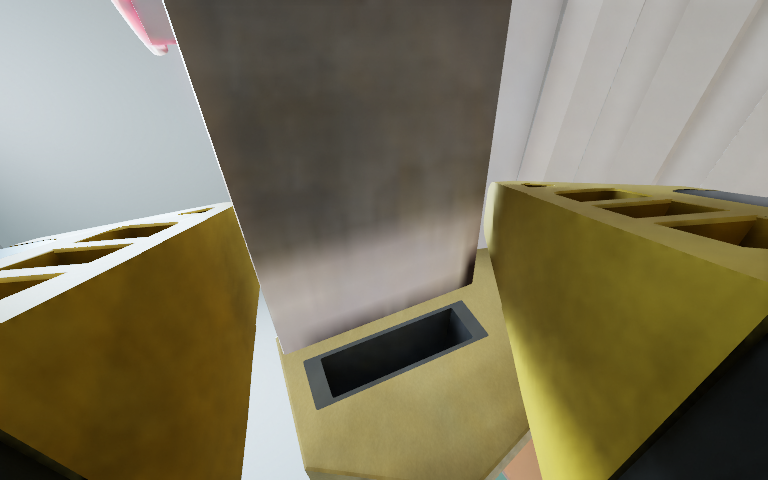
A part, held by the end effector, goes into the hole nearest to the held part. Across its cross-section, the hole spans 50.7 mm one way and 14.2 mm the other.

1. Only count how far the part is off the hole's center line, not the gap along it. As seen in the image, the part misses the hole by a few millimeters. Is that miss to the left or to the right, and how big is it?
To the left, 6.1 mm

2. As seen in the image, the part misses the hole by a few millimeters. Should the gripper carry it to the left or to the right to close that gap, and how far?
To the right, 6.1 mm

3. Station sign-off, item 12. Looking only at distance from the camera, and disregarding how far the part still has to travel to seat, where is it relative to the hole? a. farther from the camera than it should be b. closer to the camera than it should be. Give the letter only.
b

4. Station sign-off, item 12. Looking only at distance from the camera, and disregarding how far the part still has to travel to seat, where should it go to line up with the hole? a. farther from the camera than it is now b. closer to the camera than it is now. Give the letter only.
a

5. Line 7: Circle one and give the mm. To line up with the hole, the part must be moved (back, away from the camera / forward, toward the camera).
Back, away from the camera, 7.1 mm

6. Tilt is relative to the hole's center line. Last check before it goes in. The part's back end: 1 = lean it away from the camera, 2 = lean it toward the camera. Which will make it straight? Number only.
2
